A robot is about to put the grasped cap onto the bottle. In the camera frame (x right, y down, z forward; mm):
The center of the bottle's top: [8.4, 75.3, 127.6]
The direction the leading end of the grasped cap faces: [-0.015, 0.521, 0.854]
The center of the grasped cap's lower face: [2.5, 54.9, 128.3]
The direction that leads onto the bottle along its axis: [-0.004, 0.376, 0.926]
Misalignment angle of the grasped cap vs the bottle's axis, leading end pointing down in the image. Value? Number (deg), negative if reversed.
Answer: 9

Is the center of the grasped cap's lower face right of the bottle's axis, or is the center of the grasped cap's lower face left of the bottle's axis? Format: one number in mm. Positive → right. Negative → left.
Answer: -6

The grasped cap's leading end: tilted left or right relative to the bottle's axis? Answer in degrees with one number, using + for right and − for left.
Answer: -1

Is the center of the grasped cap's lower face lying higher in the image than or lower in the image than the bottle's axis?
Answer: Higher
